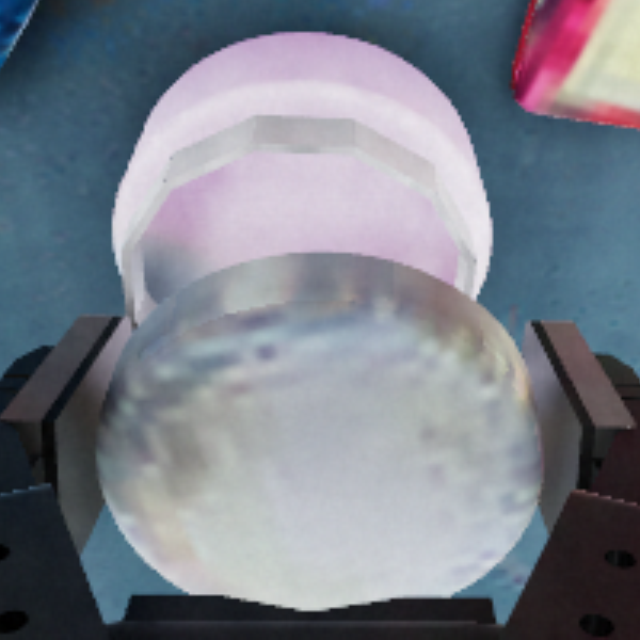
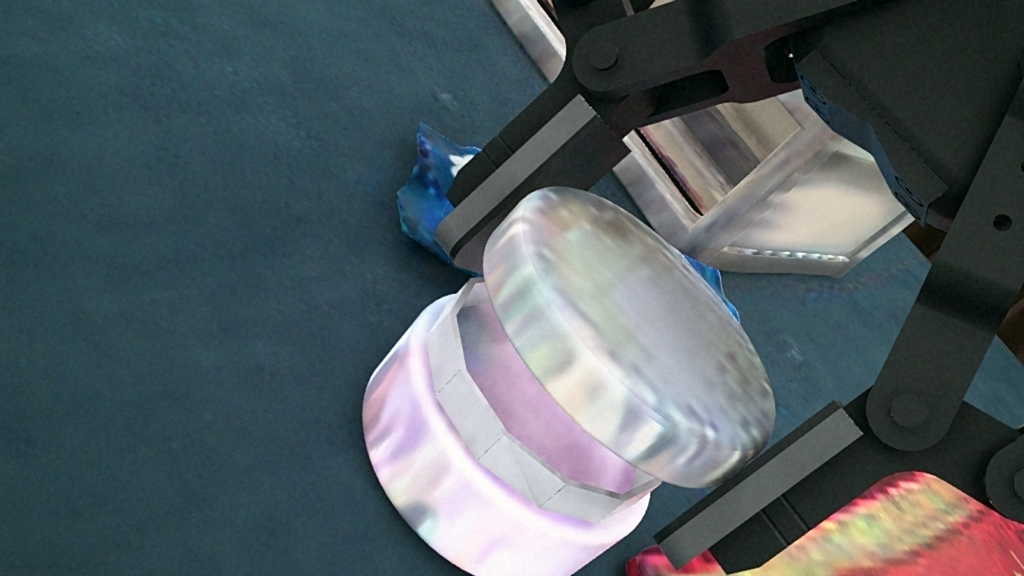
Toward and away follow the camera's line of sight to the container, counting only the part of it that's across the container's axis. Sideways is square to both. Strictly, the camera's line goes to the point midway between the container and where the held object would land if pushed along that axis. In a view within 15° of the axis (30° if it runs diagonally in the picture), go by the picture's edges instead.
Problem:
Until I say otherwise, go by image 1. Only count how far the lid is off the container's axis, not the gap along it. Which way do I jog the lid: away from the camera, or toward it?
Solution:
toward

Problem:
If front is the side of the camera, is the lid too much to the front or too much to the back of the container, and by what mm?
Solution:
Too much to the back, 8.7 mm.

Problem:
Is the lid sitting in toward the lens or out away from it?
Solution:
out

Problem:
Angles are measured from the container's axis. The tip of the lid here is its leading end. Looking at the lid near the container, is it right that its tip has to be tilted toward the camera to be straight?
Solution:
Yes

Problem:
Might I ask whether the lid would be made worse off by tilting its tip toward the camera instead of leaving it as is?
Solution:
No

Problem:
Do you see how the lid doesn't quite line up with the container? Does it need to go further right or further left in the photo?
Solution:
It needs to go further left.

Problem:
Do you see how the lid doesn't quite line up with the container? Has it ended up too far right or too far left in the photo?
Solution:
It's ended up too far right.
